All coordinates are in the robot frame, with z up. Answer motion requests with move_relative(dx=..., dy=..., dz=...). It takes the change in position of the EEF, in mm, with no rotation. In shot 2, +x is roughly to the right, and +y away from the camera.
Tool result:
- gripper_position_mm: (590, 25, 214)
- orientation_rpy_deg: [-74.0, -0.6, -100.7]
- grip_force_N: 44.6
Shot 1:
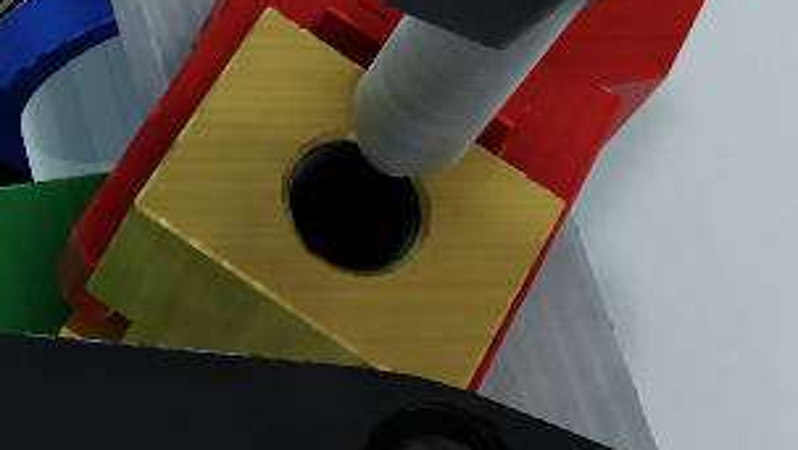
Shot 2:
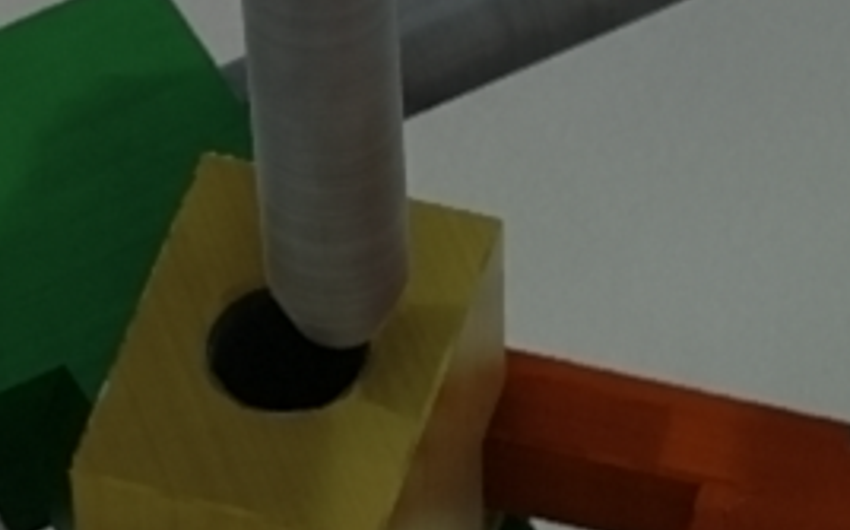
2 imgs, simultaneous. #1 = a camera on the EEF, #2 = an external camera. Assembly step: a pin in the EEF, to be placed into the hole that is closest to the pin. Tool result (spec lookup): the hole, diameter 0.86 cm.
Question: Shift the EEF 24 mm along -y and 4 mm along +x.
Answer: move_relative(dx=4, dy=-24, dz=0)

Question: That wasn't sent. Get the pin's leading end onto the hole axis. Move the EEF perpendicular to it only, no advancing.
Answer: move_relative(dx=-3, dy=1, dz=0)

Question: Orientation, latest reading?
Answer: [-74.0, -0.6, -100.7]
